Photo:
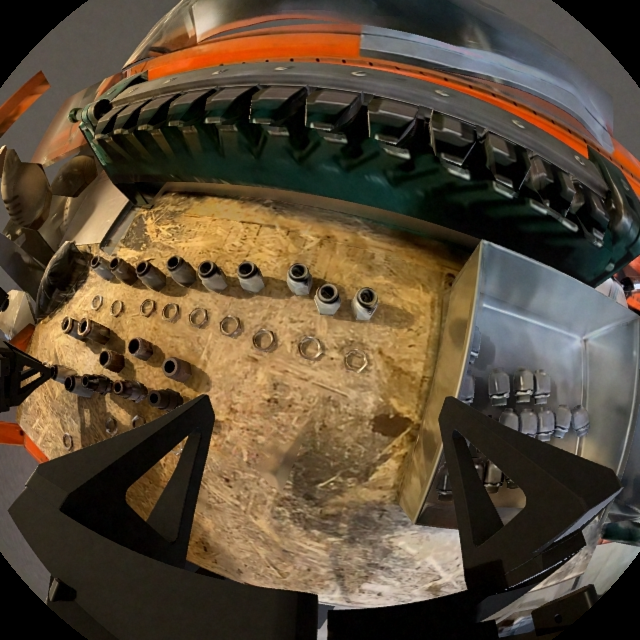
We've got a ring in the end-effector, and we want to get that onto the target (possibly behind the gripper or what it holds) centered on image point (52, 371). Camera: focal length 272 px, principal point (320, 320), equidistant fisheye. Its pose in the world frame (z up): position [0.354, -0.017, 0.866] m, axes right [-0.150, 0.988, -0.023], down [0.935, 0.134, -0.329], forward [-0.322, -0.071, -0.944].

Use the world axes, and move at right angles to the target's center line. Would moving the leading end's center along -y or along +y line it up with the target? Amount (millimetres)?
Unclear from this view: probably between 8.0 mm -y and 5.0 mm +y. A closer look or another angle would help.

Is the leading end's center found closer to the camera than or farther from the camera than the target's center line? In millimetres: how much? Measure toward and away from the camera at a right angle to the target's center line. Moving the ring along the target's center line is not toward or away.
Can't tell exactly from this view: somewhere between 7.0 mm closer and 7.0 mm farther. I'd look again from closer, or from another side.

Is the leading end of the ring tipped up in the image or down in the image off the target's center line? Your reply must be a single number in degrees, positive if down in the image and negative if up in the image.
0

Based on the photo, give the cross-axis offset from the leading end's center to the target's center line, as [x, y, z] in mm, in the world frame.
[-1.8, 0.6, 0.0]

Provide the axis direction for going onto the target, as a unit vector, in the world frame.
[0.00, 0.00, -1.00]
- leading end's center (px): (45, 371)
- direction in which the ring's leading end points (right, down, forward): [-0.01, 0.33, 0.95]
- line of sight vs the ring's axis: 56°
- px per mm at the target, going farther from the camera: 0.3
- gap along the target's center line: 11.6 mm
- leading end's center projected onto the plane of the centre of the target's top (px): (51, 372)
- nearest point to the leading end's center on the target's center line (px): (46, 369)
